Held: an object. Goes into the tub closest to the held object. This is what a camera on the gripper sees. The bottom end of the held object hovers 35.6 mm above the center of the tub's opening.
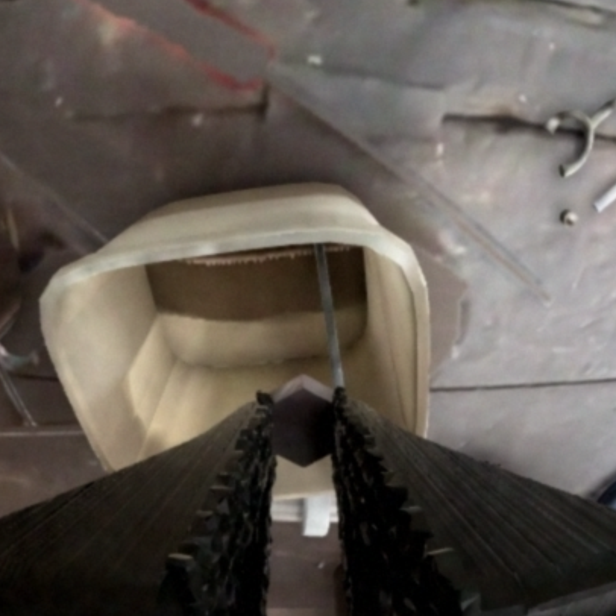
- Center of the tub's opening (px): (238, 396)
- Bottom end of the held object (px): (303, 412)
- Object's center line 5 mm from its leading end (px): (303, 421)
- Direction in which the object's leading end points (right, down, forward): [-0.02, -0.14, 0.99]
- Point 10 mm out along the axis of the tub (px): (235, 417)
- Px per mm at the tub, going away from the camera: 2.5
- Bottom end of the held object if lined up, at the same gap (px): (225, 482)
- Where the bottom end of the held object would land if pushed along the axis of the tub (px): (301, 330)
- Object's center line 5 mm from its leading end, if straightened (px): (303, 427)

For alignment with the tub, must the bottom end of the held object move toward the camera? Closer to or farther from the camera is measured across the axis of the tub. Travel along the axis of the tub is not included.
No

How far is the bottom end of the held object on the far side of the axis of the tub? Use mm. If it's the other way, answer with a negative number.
-26

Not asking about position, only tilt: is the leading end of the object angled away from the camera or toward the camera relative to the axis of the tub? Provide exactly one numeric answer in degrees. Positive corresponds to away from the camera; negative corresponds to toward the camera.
+18

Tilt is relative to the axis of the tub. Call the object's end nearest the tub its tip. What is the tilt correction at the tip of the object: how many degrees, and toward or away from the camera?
18° toward the camera

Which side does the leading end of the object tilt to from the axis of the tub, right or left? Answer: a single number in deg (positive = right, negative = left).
+2
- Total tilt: 18°
